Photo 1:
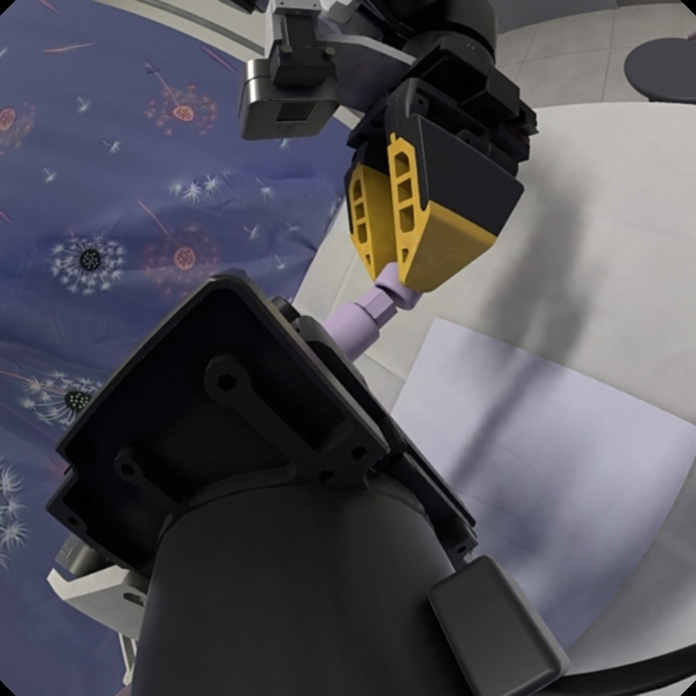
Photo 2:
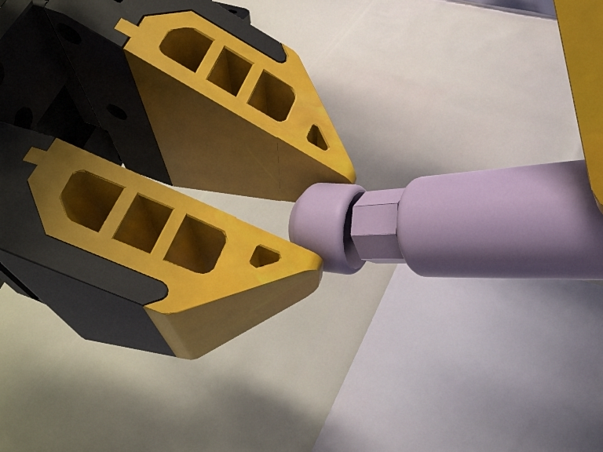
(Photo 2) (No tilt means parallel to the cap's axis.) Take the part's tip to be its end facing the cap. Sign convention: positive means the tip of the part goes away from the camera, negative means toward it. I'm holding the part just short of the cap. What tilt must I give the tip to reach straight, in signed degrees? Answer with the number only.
-11

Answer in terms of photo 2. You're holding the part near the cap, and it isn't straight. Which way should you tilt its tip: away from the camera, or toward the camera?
toward

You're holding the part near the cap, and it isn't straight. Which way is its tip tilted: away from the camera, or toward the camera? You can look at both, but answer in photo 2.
away

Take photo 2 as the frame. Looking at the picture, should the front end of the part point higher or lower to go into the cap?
higher

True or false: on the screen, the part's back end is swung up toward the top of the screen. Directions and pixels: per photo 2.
True

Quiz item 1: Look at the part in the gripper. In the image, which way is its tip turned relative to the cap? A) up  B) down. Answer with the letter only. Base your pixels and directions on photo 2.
B

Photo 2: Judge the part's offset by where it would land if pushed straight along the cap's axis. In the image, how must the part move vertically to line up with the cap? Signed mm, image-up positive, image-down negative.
-0.9 mm

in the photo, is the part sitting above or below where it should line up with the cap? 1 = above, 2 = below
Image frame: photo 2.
1

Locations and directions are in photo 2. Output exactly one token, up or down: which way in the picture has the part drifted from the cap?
up

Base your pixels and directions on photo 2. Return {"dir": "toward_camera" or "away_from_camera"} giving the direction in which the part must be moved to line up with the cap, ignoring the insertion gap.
{"dir": "away_from_camera"}
